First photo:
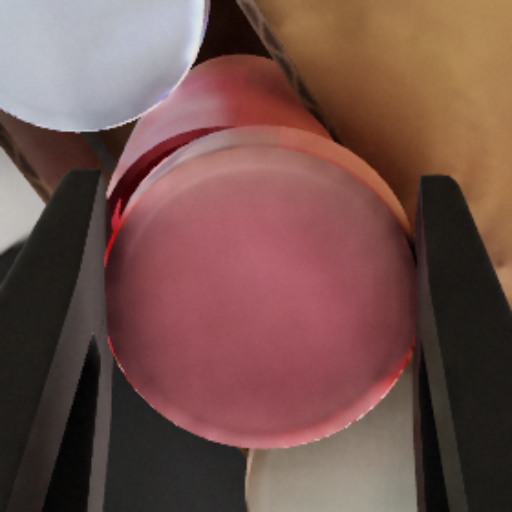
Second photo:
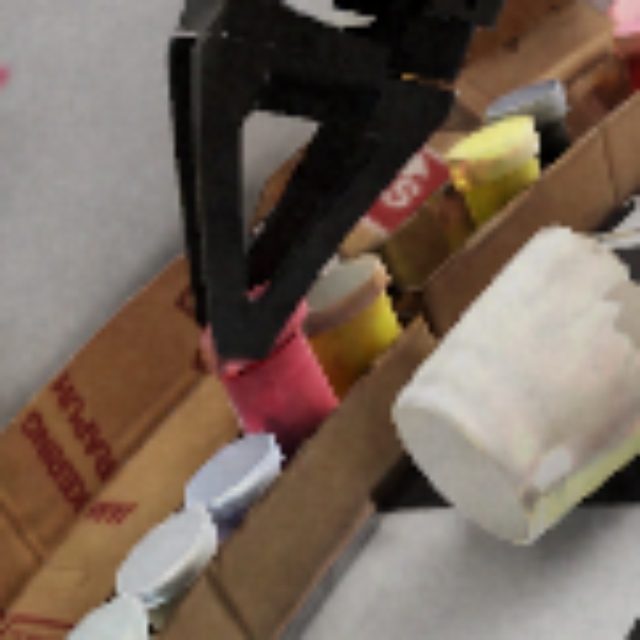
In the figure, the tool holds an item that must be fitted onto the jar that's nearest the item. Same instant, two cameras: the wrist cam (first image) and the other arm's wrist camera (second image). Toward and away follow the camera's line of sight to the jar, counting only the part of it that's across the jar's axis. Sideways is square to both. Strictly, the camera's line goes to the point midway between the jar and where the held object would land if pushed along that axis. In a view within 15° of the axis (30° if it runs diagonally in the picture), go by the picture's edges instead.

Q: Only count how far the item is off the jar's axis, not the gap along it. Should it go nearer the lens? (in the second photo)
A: Yes
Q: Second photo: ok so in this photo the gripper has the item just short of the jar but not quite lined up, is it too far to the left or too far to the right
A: too far to the right
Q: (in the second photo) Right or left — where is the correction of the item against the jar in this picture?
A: Left
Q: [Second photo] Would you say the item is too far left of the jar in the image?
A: No
